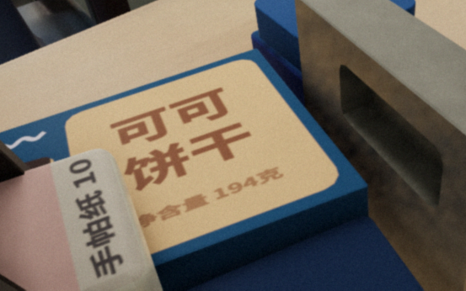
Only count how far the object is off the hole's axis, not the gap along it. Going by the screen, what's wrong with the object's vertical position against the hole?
It's high
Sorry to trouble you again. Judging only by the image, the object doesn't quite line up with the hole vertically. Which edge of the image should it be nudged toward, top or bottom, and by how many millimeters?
Bottom, 3.9 mm
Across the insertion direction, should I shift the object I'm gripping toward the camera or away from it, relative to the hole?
I should shift it toward the camera.
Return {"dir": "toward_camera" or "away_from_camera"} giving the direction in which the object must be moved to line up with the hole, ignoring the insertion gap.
{"dir": "toward_camera"}
